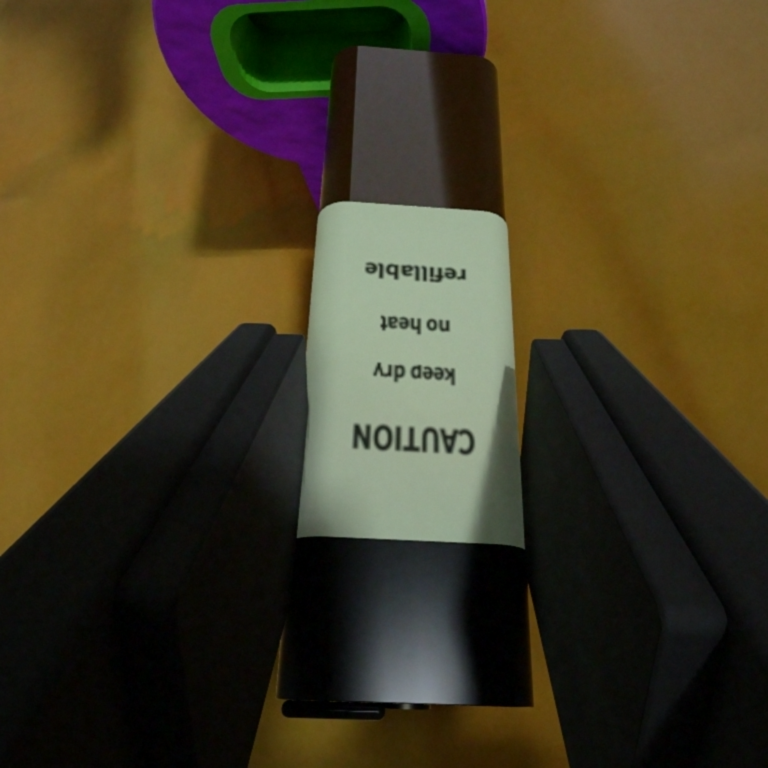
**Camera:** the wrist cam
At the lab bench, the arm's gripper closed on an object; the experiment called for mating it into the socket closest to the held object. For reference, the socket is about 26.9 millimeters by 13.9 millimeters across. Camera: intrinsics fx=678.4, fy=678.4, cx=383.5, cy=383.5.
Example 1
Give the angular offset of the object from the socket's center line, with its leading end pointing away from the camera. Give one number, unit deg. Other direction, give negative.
-1
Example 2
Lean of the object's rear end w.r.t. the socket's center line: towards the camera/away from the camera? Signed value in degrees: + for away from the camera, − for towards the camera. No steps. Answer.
1
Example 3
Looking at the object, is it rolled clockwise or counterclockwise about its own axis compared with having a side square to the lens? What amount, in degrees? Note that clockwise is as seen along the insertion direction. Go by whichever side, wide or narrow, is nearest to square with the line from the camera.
6° clockwise
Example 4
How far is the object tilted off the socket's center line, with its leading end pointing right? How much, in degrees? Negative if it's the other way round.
1
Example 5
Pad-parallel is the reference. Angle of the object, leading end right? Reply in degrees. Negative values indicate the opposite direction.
-1
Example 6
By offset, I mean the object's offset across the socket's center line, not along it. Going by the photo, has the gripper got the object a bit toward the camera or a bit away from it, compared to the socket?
A bit toward the camera, 1 mm.
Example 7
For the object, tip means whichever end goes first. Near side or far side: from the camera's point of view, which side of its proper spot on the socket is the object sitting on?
Near side
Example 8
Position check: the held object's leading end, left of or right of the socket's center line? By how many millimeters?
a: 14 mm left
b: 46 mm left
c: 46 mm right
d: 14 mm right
d
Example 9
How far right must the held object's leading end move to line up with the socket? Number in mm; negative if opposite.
-14
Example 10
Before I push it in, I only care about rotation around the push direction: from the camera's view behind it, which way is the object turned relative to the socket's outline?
Clockwise
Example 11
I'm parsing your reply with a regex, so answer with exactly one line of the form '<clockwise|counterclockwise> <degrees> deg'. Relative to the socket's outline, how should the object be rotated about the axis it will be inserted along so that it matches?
counterclockwise 8 deg
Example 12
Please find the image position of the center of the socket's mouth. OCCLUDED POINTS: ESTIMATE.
[322, 51]
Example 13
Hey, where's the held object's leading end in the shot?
[414, 82]
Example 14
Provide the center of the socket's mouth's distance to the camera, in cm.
11.4 cm
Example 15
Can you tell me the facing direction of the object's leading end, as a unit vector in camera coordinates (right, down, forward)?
[0.03, -0.91, 0.41]
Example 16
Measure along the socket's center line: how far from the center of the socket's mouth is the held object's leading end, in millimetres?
6 mm
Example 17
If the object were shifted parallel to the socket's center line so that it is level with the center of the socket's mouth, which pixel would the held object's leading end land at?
[413, 51]
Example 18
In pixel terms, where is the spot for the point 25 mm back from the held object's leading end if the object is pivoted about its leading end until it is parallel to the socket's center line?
[416, 220]
